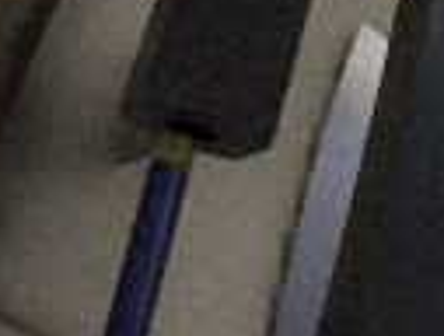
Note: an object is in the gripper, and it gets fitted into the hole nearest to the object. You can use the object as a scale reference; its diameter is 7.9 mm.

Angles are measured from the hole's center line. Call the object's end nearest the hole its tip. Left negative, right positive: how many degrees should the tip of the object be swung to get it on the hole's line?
2°
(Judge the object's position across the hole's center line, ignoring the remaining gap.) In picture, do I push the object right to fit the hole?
Yes
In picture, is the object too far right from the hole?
No
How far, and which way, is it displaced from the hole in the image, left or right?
2 mm left
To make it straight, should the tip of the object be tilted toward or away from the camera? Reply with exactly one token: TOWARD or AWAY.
TOWARD
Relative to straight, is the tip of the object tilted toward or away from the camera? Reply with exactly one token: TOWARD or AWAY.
AWAY
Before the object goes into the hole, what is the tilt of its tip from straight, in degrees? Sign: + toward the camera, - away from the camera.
-8°
